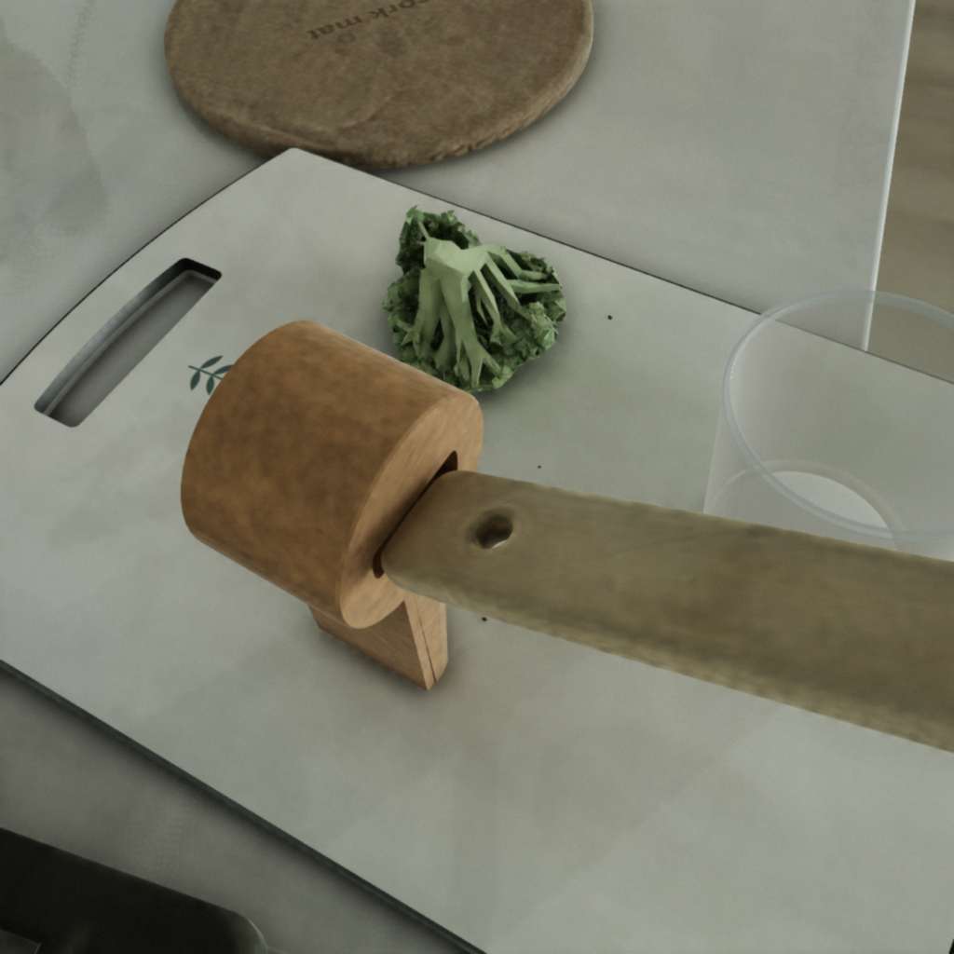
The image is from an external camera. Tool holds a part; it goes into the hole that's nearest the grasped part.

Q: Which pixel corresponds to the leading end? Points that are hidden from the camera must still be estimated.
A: [412, 522]
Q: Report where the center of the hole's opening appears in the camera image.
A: [416, 513]
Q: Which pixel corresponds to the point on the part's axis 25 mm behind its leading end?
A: [521, 549]
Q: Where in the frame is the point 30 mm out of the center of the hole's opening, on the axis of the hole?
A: [555, 586]
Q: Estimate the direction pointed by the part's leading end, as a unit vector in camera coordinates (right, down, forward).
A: [-0.77, -0.15, 0.61]
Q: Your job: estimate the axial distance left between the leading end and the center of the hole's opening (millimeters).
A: 2.0
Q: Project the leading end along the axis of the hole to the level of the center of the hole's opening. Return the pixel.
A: [403, 517]
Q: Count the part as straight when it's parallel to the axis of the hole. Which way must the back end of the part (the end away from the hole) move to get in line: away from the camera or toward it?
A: Away from the camera
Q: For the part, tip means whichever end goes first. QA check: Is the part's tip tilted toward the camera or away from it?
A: The tip is tilted 22° away from the camera.
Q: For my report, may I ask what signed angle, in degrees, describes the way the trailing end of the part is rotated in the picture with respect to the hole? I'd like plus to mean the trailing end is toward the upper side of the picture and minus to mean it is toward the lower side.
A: +11°
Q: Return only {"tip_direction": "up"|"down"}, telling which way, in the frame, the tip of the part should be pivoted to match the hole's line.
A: {"tip_direction": "up"}
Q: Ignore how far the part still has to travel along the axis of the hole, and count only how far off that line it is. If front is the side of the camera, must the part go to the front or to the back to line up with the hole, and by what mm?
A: To the back, 5.6 mm.
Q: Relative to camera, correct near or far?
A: Far
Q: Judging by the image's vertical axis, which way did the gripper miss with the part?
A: Down
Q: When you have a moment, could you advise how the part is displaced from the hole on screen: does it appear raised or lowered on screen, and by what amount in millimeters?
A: Lowered, 1.9 mm
